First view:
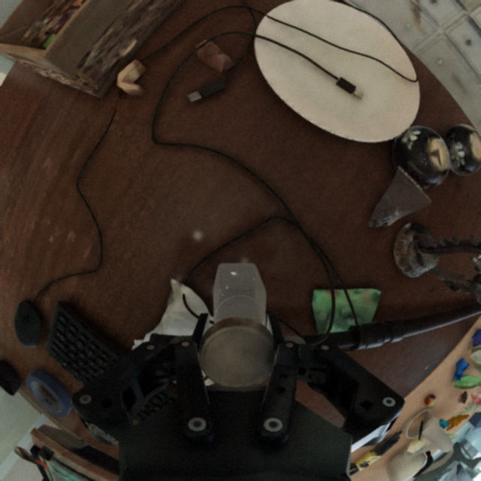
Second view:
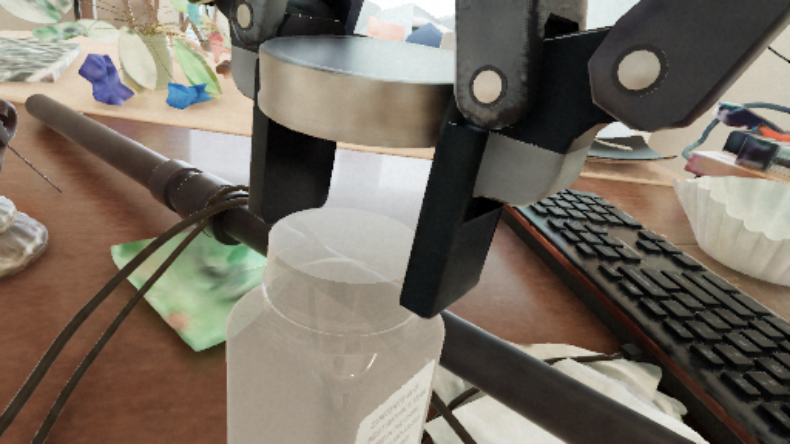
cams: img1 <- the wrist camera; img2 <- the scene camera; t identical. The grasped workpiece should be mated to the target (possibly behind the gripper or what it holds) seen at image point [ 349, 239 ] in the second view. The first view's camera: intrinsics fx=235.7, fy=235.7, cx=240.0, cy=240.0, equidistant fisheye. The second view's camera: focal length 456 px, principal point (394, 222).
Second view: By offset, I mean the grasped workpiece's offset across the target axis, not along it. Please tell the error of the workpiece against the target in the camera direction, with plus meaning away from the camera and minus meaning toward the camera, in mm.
-1.2 mm
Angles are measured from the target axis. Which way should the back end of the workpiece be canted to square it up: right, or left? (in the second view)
It should be canted right.
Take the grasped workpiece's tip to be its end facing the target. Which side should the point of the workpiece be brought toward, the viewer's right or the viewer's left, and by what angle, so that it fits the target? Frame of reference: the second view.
The viewer's left, 2.6°
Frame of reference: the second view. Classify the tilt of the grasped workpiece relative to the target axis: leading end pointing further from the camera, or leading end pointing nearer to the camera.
Further
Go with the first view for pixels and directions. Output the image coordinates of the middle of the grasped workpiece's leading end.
(237, 350)
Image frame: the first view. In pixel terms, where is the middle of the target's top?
(240, 326)
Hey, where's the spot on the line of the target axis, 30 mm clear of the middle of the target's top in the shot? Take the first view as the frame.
(241, 349)
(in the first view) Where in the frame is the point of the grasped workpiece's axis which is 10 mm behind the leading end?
(237, 359)
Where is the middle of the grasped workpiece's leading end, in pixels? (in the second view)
(375, 109)
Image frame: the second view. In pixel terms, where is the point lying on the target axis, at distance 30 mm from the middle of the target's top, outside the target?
(366, 111)
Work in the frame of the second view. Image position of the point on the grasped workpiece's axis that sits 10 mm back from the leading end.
(380, 57)
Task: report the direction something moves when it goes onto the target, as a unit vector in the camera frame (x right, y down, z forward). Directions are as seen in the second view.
[-0.16, 0.89, 0.43]
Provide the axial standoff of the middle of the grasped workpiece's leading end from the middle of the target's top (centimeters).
3.08
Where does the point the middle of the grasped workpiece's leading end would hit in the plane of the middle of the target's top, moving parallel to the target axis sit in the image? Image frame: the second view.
(356, 243)
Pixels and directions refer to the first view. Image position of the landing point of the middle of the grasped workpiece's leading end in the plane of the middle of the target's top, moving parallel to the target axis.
(237, 326)
